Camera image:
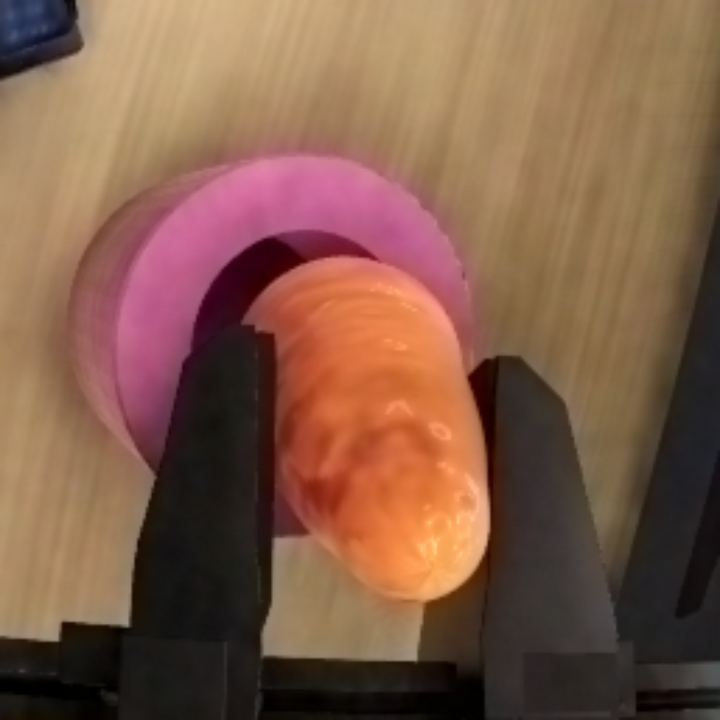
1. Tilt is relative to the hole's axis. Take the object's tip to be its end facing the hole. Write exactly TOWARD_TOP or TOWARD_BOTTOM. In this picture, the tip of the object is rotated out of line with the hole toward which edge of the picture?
TOWARD_TOP
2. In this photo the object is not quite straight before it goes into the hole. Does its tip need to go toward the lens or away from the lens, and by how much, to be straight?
Toward the lens, 8.5°
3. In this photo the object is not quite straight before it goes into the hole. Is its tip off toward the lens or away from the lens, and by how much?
Away from the lens, 8.5°
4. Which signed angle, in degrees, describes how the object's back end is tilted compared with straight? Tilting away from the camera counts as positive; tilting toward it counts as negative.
-8.5°
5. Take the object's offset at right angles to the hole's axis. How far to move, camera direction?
3.0 mm toward the camera.
